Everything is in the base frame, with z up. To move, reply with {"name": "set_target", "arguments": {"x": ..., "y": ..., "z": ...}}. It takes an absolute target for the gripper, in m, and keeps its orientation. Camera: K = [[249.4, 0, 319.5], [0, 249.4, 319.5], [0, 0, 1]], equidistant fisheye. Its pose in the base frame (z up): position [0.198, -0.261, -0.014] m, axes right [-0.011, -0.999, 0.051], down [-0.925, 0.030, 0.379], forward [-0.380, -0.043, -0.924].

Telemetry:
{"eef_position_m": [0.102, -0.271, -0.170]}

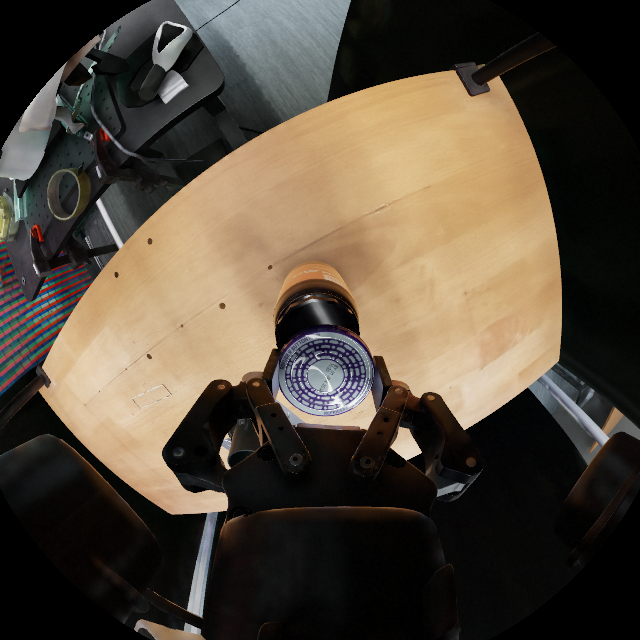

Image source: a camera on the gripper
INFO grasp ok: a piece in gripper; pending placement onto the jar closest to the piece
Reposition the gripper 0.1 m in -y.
{"name": "set_target", "arguments": {"x": 0.102, "y": -0.371, "z": -0.170}}
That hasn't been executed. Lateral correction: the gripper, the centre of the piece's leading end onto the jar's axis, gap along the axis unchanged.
{"name": "set_target", "arguments": {"x": 0.120, "y": -0.267, "z": -0.170}}
